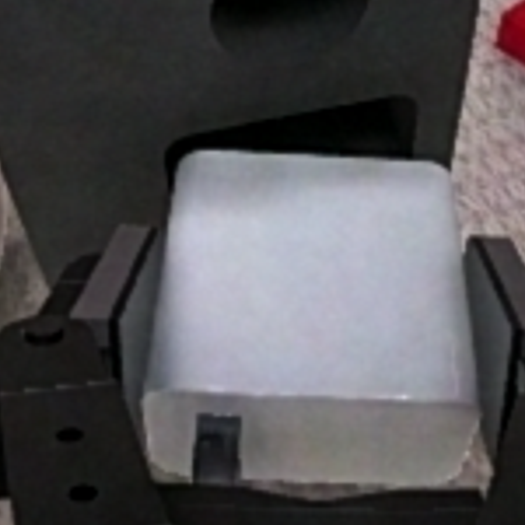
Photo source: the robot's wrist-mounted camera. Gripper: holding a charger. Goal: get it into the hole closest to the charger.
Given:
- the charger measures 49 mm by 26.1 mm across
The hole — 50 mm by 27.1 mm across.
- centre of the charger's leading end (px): [313, 206]

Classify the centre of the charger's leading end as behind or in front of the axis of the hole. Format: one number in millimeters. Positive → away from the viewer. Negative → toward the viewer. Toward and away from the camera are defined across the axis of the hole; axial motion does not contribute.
-4.7

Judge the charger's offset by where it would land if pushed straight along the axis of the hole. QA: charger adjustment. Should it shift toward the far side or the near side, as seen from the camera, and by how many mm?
Far side, 4.7 mm

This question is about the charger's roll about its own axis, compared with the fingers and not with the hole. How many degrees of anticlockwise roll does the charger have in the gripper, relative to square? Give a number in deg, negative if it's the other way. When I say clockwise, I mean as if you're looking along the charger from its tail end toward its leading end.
-2
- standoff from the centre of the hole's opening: 15.1 mm
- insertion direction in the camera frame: [-0.26, -0.75, 0.61]
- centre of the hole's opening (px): [294, 160]
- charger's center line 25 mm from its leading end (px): [311, 315]

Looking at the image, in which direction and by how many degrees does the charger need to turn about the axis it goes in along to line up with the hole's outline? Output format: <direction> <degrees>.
counterclockwise 4
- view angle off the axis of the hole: 52°

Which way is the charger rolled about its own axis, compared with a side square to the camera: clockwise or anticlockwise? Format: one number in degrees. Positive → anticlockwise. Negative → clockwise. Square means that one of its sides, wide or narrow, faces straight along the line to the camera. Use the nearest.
-3

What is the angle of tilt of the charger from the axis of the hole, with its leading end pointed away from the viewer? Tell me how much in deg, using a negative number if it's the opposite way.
11

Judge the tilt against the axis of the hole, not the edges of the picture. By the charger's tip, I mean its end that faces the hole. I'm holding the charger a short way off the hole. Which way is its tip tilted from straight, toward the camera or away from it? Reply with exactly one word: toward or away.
away
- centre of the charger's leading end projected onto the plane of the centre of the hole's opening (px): [293, 145]

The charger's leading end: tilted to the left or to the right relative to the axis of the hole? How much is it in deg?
right, 13°
